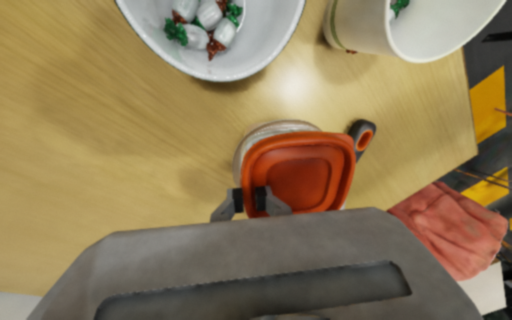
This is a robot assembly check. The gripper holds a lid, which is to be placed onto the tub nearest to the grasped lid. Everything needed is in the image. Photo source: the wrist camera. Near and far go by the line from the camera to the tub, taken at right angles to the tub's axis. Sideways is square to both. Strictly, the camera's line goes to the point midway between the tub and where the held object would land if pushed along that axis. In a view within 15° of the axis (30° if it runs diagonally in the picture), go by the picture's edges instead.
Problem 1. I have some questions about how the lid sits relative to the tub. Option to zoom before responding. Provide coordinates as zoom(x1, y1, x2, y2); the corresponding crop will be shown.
zoom(190, 90, 380, 280)
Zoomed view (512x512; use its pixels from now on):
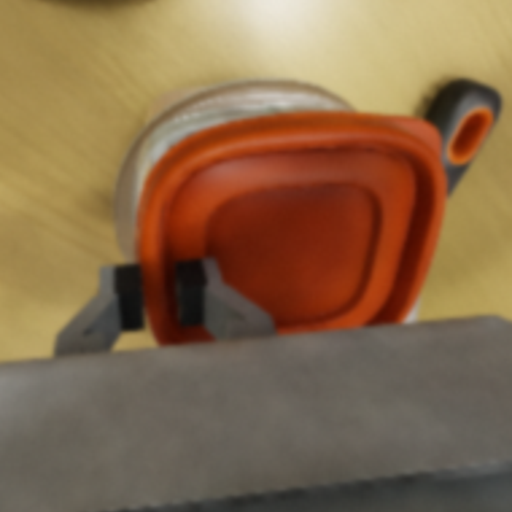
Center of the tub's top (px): (255, 226)
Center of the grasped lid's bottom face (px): (288, 247)
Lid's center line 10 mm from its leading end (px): (296, 263)
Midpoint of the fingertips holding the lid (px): (158, 273)
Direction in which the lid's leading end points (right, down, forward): [-0.11, -0.48, 0.87]
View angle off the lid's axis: 41 degrees
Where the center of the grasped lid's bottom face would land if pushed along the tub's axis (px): (267, 210)
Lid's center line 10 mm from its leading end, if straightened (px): (297, 264)
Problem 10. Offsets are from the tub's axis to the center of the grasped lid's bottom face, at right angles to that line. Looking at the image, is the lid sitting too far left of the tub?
No
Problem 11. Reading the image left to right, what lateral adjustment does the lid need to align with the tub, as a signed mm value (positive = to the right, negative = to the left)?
-7.8 mm
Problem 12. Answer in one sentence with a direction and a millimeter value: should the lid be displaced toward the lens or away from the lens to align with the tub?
It should be displaced 5.2 mm away from the lens.
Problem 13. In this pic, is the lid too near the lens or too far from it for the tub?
Too near
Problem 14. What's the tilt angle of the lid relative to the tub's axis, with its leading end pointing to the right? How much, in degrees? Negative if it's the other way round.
0
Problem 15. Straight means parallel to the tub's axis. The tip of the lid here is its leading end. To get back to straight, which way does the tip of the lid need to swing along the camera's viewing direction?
Toward the camera
